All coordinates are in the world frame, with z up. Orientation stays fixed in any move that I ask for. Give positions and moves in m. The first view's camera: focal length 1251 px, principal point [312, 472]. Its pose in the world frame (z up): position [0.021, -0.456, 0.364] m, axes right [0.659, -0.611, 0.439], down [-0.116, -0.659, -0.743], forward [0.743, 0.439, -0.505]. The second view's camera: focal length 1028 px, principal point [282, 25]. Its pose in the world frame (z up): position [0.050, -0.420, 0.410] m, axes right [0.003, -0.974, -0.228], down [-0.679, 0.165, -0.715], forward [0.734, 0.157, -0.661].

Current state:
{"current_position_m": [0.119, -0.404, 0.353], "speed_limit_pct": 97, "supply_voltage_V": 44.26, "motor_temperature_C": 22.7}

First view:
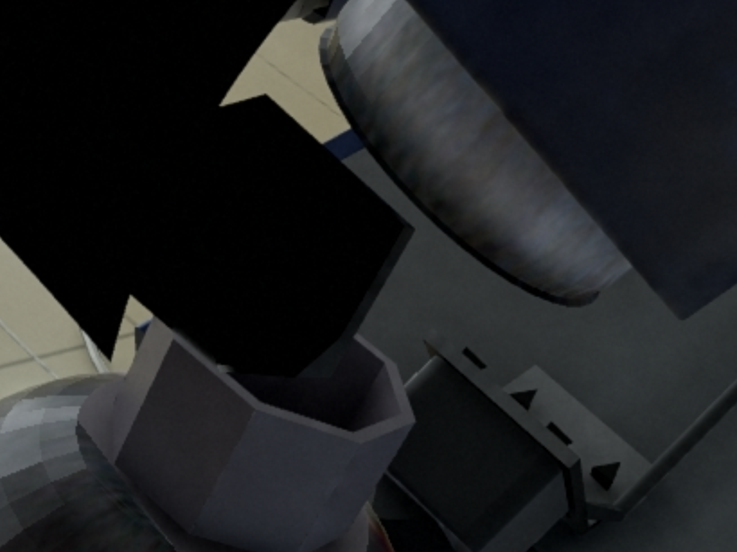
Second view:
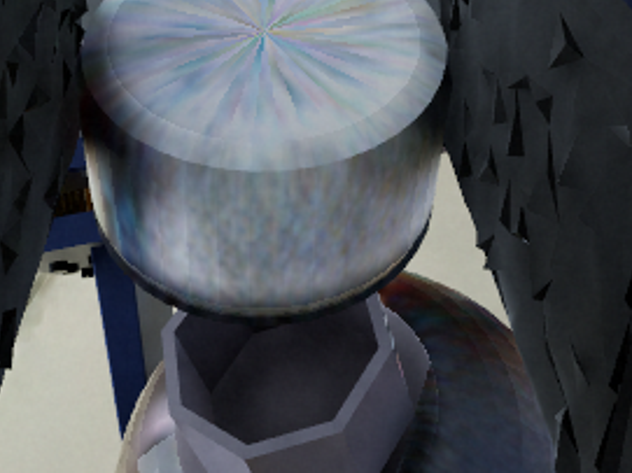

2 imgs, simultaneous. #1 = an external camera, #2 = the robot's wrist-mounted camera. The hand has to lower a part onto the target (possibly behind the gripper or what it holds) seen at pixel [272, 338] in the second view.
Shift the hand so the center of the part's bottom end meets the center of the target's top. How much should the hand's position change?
[-0.002, 0.005, -0.024]

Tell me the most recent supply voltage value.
44.26 V
